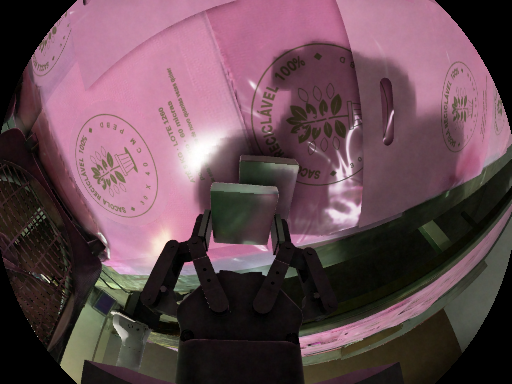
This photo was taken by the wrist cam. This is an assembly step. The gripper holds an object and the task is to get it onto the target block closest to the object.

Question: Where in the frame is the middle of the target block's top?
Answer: (265, 199)
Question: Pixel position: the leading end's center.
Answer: (242, 212)
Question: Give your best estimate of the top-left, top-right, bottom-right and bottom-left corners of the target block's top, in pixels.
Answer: (239, 160), (300, 165), (285, 229), (237, 227)
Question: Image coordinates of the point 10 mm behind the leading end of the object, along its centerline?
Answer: (242, 219)
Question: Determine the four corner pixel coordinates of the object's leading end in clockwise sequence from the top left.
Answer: (211, 181), (277, 185), (266, 236), (215, 233)
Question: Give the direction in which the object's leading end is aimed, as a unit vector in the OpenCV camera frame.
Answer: [-0.03, -0.58, 0.81]
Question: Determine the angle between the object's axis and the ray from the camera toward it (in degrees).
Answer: 42°
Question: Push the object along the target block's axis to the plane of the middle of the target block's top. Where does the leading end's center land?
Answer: (242, 209)
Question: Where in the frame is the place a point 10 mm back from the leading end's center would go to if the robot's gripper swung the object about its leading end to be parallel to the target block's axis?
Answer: (242, 219)
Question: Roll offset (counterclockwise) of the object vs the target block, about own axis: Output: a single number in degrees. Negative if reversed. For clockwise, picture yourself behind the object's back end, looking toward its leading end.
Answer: -1
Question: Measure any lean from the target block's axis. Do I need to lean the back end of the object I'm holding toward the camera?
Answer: Yes.
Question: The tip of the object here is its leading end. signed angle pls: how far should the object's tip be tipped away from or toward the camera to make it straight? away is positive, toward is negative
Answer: +4°
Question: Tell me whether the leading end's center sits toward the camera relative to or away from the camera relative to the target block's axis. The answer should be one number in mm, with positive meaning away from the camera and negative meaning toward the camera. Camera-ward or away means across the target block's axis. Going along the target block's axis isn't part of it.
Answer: 11.9
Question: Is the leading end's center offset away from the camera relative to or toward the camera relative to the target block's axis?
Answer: away
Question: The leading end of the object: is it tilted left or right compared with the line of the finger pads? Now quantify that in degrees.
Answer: 0°
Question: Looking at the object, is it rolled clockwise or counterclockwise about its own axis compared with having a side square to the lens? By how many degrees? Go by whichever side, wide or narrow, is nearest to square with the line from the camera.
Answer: clockwise, 2°
